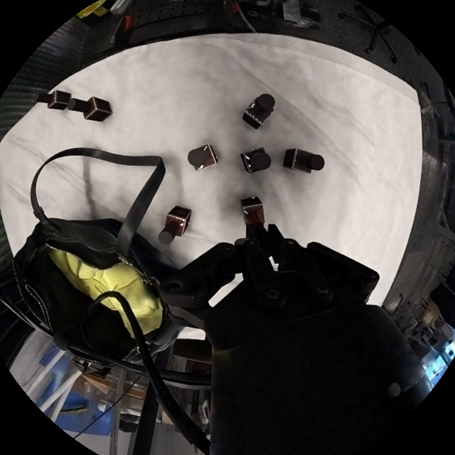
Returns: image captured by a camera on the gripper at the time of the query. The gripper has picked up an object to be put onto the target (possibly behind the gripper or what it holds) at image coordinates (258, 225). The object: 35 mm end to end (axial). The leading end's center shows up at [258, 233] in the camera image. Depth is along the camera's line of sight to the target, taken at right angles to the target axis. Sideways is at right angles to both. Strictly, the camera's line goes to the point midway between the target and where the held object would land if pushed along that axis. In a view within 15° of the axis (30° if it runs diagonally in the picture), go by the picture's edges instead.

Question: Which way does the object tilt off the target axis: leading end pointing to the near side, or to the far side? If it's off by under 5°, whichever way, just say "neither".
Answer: neither
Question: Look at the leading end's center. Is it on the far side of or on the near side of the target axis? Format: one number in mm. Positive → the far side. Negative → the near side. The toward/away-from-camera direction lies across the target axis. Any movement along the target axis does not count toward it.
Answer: 3
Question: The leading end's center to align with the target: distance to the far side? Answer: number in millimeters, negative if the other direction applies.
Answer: -3
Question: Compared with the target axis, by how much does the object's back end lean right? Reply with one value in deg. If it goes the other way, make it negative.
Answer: -0.5
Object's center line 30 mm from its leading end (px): [263, 248]
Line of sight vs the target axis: 23.6°
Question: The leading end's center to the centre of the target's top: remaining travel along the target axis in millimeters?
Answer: Unclear at this size: about 0 to 19 mm. A closer look would help.
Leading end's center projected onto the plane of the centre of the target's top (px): [257, 229]
